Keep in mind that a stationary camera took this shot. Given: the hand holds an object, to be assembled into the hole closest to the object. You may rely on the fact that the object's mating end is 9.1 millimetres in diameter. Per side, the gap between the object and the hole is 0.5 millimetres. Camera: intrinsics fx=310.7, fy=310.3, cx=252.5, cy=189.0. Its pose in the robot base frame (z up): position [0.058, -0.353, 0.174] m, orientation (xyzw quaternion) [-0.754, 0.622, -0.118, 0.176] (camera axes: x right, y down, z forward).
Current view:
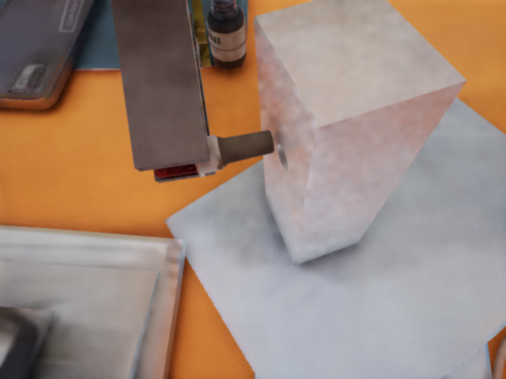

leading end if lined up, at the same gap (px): (278, 159)
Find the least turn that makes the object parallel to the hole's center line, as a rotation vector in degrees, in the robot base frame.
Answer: [2, 1, 8]
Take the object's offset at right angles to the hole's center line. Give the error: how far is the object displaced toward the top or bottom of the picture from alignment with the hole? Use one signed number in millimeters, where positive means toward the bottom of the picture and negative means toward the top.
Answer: -6.8 mm
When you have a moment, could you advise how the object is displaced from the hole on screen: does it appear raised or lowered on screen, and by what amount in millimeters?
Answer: Raised, 6.8 mm
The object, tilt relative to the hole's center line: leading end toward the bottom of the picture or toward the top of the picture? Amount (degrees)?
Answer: 6 deg down
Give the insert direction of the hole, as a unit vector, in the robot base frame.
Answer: [0.51, -0.86, 0.00]
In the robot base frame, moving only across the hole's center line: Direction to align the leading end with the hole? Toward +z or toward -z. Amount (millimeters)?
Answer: 2.3 mm -z
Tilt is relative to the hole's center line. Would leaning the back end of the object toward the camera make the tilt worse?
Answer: No
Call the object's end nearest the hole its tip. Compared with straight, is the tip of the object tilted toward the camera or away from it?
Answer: The tip is tilted 6° toward the camera.
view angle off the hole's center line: 77 deg
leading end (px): (272, 141)
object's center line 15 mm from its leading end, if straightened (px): (232, 153)
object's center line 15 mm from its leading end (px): (230, 149)
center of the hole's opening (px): (282, 157)
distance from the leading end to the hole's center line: 6.9 mm
